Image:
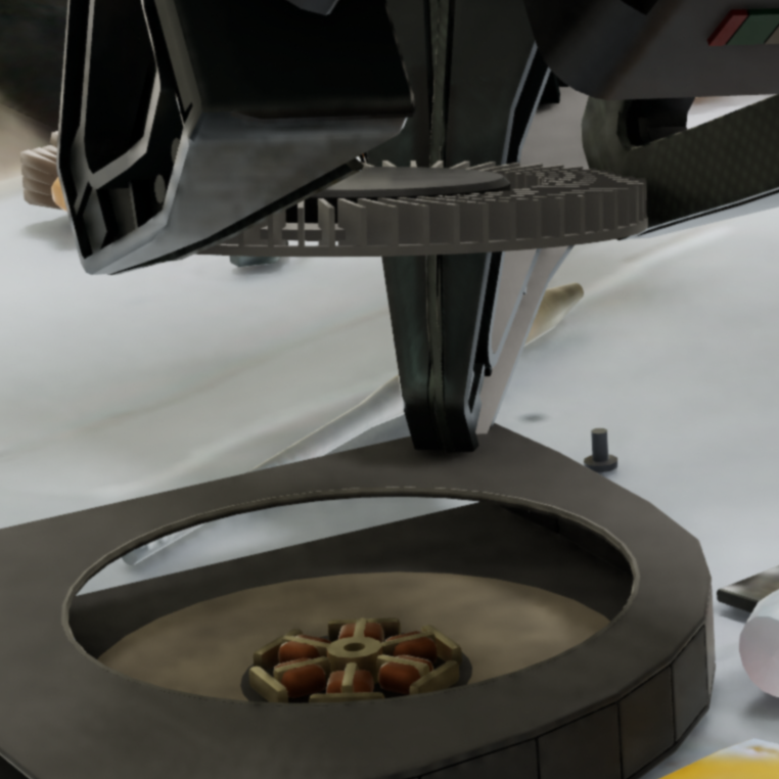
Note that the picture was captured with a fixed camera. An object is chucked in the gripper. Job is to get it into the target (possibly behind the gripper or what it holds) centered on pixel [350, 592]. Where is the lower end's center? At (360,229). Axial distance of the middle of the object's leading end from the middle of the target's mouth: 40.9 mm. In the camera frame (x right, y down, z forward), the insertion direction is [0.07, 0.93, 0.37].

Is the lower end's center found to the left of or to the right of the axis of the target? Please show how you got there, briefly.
Lower end at (360,229), target at (350,592)
Gap along the axis ≈ 40.9 mm
Pushed straight in, it lands at (387,595)
Its miss has a component of 36.2 px to the right
Scale that way ≈ 9.39 px/mm
Offset = 36.2 / 9.39 = 3.9 mm
Final answer: Right

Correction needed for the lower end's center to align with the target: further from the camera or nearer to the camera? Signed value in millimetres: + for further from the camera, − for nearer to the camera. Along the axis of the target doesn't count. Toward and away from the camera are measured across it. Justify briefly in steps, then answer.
Lower end at (360,229), target at (350,592)
Gap along the axis ≈ 40.9 mm
Pushed straight in, it lands at (387,595)
Its miss has a component of 5.7 px nearer to the camera
Scale that way ≈ 3.54 px/mm
Offset = 5.7 / 3.54 = 1.6 mm
Final answer: 1.6

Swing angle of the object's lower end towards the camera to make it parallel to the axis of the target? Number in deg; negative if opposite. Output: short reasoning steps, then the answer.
If it were straight, the object would be seen about 72° from end-on
It's seen about 85° from end-on
Its upper end leans 85 - 72 = 13° further from the camera, so its lower end points nearer to the camera
Final answer: -13

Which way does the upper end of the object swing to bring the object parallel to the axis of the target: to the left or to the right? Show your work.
Lower end at (360,229)
10 mm back along its center line: (359,132)
If it were straight, that would be at (353,136)
The difference has a component of 5.9 px to the right
At about 9.74 px/mm, that's 5.9 / 9.74 = 0.6 mm
Its upper end leans asin(0.6 / 10) = 3° that way, so its lower end points to the left
Final answer: Left

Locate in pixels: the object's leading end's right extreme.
(647,225)

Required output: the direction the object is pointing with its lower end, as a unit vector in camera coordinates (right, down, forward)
[0.01, 0.99, 0.16]

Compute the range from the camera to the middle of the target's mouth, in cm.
52.5 cm

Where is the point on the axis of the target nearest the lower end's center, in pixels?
(322,227)
